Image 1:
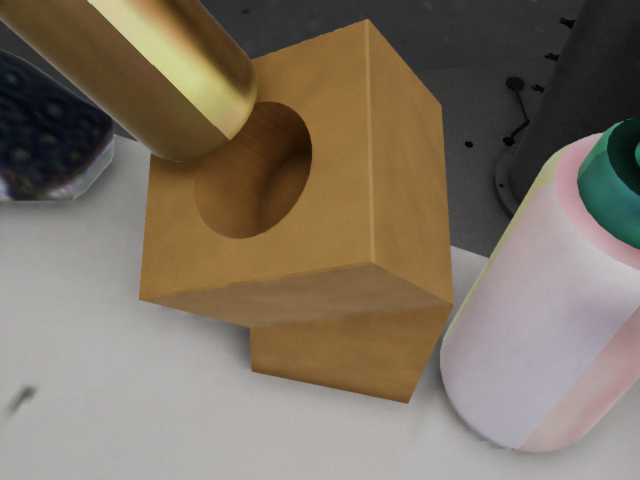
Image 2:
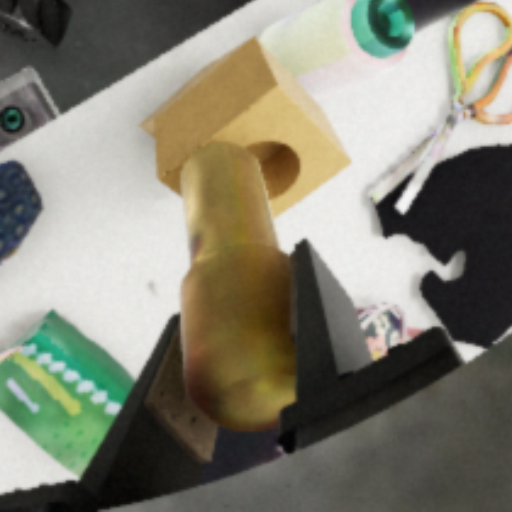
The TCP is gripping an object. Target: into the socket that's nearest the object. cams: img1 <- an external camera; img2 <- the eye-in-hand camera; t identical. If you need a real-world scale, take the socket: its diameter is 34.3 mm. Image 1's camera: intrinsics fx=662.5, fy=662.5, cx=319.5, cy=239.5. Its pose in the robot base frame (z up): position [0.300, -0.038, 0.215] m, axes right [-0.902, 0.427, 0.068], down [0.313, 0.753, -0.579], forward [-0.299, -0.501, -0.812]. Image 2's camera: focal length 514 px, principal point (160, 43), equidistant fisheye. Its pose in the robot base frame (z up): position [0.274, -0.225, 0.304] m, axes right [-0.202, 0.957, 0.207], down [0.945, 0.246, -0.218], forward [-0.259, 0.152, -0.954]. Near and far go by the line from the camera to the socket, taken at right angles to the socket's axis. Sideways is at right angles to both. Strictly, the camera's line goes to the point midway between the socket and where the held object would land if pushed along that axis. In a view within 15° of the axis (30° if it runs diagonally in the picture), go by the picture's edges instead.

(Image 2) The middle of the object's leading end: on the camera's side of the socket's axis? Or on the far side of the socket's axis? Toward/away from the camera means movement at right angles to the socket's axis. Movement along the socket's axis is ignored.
Camera's side
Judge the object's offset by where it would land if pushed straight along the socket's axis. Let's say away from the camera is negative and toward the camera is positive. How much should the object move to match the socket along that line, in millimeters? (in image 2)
-10 mm
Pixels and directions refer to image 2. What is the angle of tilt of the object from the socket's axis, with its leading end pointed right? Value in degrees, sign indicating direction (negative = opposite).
0
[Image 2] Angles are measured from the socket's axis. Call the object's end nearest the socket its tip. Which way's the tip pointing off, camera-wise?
Away from the camera.
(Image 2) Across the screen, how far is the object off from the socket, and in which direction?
17 mm to the left
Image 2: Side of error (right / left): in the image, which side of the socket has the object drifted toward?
Left
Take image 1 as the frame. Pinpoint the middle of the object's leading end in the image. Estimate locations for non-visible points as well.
(202, 107)
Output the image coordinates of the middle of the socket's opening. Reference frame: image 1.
(250, 168)
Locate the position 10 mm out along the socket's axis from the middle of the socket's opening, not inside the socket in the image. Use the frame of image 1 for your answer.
(223, 153)
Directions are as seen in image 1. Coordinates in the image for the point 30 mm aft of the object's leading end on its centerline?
(121, 24)
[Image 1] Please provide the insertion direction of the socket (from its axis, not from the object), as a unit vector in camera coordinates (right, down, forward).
[0.51, 0.26, 0.82]
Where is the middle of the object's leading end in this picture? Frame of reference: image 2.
(220, 175)
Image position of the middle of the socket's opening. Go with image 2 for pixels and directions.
(262, 173)
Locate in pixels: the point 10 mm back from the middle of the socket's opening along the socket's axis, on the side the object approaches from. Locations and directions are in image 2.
(266, 188)
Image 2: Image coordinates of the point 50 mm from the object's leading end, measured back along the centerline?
(232, 248)
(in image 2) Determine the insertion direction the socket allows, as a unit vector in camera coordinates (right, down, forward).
[-0.04, -0.42, 0.91]
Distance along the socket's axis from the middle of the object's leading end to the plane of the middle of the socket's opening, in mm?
6 mm
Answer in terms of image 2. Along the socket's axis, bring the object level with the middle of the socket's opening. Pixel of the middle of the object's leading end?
(218, 167)
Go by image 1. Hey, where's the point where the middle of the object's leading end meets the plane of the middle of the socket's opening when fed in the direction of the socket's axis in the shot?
(217, 116)
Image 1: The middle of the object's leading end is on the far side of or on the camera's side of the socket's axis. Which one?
Far side
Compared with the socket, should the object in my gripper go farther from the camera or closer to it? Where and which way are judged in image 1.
It should go closer to the camera.
